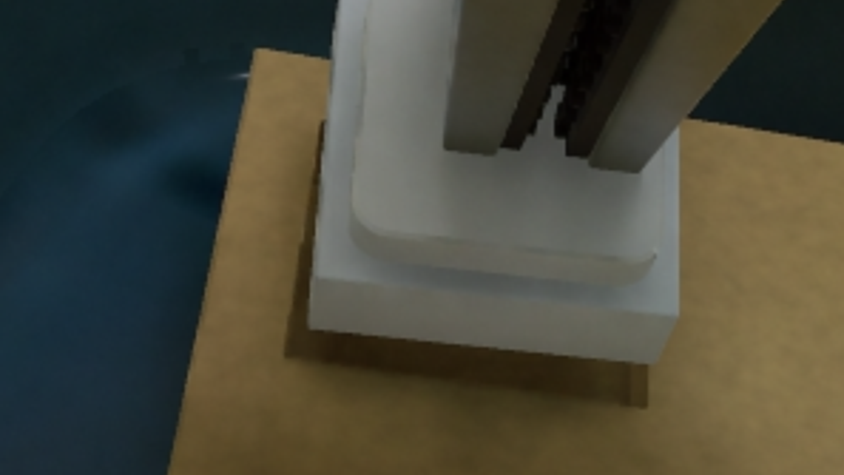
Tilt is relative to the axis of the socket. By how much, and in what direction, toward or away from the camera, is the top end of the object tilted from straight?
17° toward the camera
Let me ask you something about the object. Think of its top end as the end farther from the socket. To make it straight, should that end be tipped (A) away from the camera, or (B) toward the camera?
A
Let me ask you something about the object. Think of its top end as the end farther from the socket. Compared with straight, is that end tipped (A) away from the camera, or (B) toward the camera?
B
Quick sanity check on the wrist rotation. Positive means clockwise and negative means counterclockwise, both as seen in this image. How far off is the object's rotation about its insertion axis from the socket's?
-3°
